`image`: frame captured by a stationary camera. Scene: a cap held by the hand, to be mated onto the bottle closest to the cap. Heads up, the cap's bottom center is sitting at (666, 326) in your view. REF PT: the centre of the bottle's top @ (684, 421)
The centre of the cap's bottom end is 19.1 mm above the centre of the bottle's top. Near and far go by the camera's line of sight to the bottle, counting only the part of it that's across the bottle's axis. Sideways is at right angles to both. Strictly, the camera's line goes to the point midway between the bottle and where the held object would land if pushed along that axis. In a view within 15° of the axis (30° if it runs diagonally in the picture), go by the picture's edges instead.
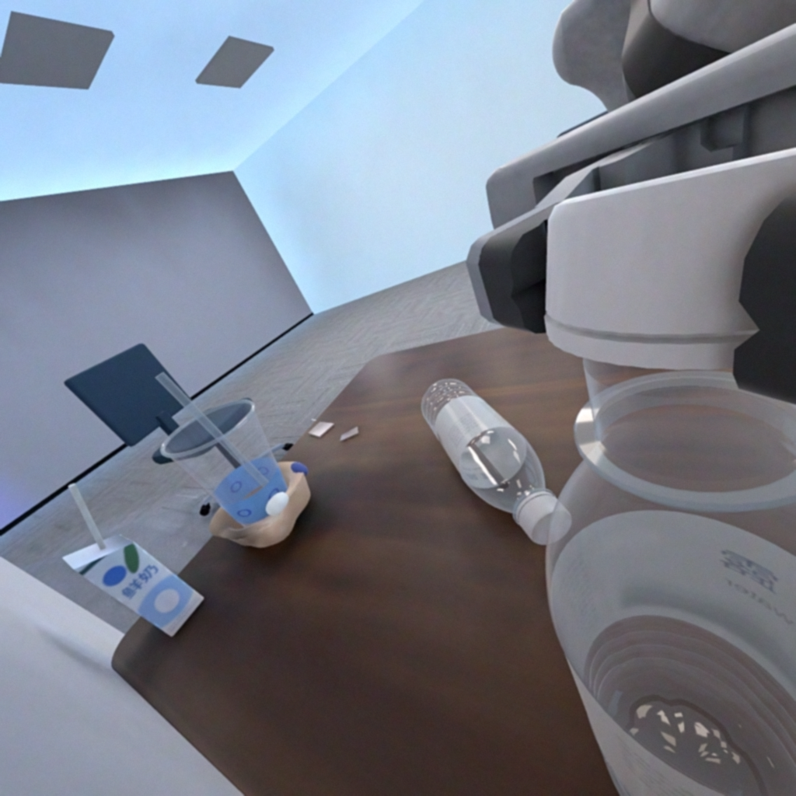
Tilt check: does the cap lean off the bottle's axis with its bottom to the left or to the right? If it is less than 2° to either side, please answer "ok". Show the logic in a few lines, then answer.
Bottom at (666, 326)
10 mm back along its center line: (679, 249)
If it were straight, that would be at (664, 255)
The difference has a component of 15.5 px to the right
At about 10.47 px/mm, that's 15.5 / 10.47 = 1.5 mm
Its tail end leans asin(1.5 / 10) = 9° that way, so its bottom points to the left
Final answer: Left

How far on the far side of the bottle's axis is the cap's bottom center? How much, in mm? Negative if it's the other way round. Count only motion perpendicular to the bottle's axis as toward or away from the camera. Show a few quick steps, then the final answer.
Bottom at (666, 326), bottle at (684, 421)
Gap along the axis ≈ 19.1 mm
Pushed straight on, it lands at (670, 428)
Its miss has a component of 7.6 px nearer to the camera
Scale that way ≈ 3.88 px/mm
Offset = 7.6 / 3.88 = 2.0 mm
Final answer: -2.0

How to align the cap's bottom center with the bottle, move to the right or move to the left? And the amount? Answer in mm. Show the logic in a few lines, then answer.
Bottom at (666, 326), bottle at (684, 421)
Gap along the axis ≈ 19.1 mm
Pushed straight on, it lands at (670, 428)
Its miss has a component of 14.1 px to the left
Scale that way ≈ 7.87 px/mm
Offset = 14.1 / 7.87 = 1.8 mm
Final answer: 1.8 mm right

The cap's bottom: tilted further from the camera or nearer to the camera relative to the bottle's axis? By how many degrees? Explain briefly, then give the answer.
Bottom at (666, 326)
10 mm back along its center line: (679, 249)
If it were straight, that would be at (664, 255)
The difference has a component of 4.1 px further from the camera
At about 2.53 px/mm, that's 4.1 / 2.53 = 1.6 mm
Its tail end leans asin(1.6 / 10) = 9° that way, so its bottom points nearer to the camera
Final answer: 9° nearer
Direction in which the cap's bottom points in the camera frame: [0.19, 0.88, 0.43]
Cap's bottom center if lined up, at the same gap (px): (683, 317)
